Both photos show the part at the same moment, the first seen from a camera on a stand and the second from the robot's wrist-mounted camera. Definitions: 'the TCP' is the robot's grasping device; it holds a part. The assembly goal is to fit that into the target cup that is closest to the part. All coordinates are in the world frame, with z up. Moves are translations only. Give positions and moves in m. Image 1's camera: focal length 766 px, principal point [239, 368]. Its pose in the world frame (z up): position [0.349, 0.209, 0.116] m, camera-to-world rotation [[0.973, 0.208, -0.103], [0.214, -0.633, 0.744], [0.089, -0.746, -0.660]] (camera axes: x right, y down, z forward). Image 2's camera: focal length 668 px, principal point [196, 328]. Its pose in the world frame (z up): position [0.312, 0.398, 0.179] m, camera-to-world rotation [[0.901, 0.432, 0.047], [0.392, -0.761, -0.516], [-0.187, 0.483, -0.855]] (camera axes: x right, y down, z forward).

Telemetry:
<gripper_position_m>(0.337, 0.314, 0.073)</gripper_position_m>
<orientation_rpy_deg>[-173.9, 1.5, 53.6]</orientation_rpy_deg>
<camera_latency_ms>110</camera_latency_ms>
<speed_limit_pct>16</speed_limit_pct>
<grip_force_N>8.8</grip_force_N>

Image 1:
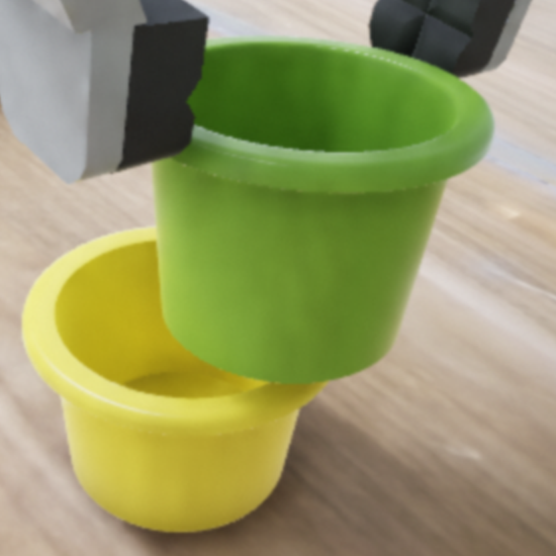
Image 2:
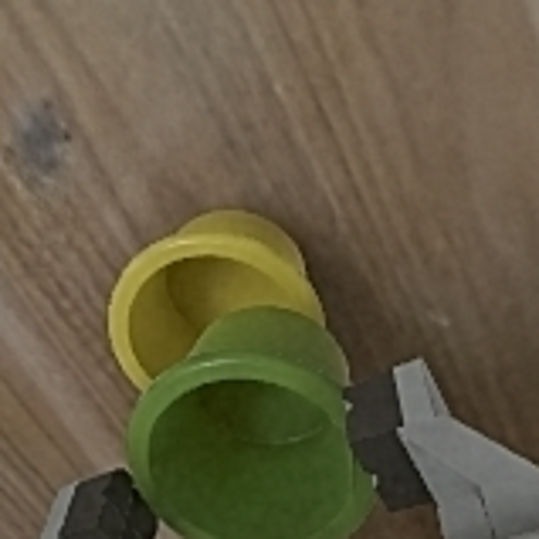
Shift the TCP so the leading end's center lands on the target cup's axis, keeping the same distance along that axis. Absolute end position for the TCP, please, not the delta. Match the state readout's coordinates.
(0.321, 0.315, 0.073)
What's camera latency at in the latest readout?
110 ms
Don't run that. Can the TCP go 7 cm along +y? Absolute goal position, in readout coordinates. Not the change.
(0.337, 0.384, 0.073)
